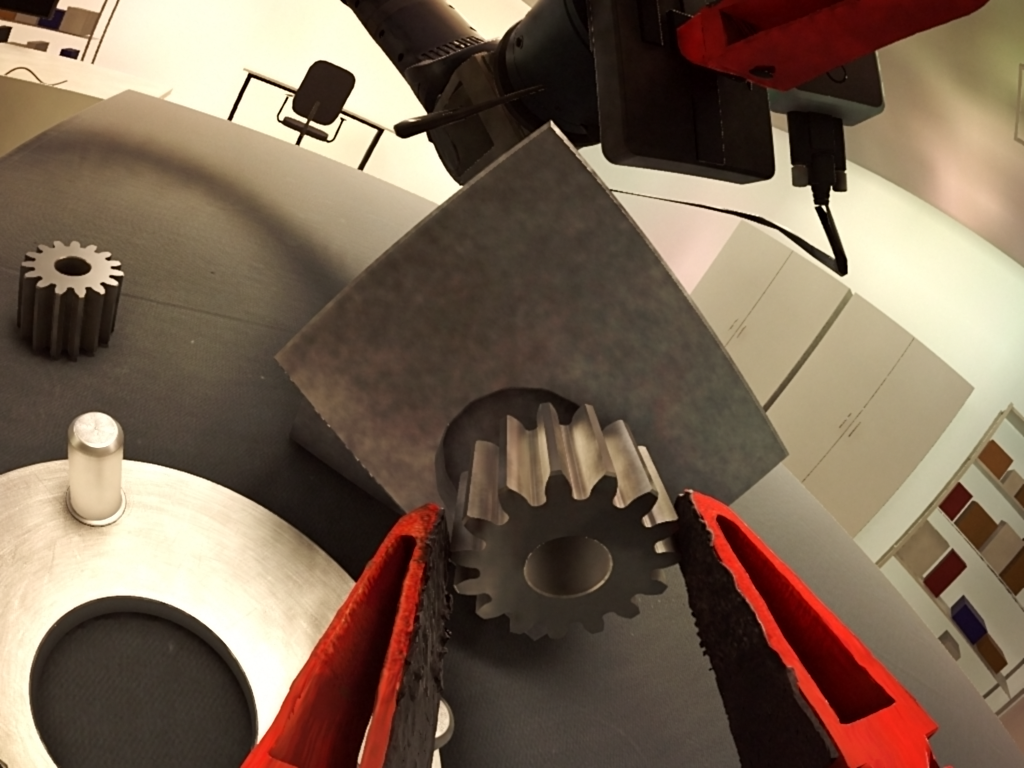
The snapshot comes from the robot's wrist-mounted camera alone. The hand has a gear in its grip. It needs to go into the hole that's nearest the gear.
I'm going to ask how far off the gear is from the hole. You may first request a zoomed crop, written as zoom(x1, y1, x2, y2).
zoom(300, 180, 770, 650)
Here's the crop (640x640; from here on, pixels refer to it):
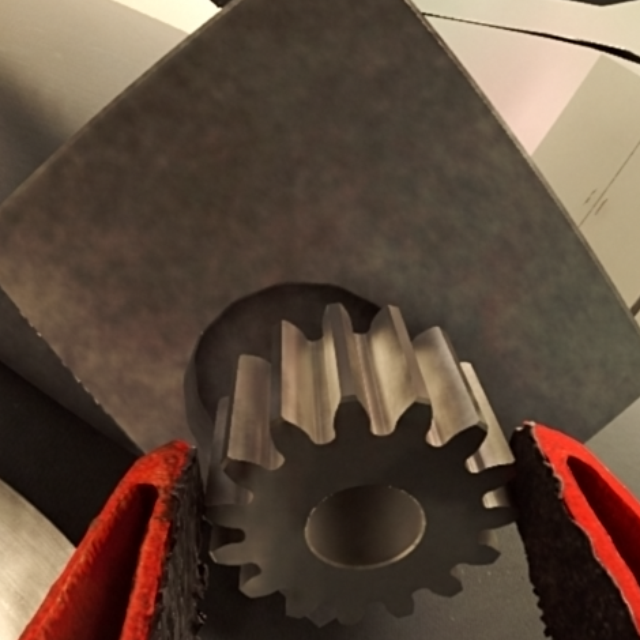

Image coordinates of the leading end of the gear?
(349, 419)

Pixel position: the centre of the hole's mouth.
(302, 398)

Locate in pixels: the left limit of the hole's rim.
(184, 412)

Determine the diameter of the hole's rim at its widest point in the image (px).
237 px

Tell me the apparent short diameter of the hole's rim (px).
219 px

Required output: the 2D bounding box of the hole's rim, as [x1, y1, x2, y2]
[183, 281, 420, 500]

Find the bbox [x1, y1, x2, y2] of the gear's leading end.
[219, 301, 477, 513]

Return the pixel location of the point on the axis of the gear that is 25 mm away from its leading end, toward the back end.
(365, 527)

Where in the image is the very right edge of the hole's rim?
(420, 381)

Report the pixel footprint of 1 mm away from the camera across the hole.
5.1

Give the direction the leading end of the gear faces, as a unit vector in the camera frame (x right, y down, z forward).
[-0.01, -0.39, 0.92]

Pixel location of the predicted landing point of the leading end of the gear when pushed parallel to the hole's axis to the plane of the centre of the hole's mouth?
(343, 391)

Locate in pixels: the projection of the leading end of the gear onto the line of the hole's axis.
(303, 427)

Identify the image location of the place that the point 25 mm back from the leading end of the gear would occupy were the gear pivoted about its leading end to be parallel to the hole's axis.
(366, 494)

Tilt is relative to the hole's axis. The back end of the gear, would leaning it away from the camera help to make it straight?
No

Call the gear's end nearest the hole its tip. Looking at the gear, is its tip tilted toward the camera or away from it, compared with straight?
toward

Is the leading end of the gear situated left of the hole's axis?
No
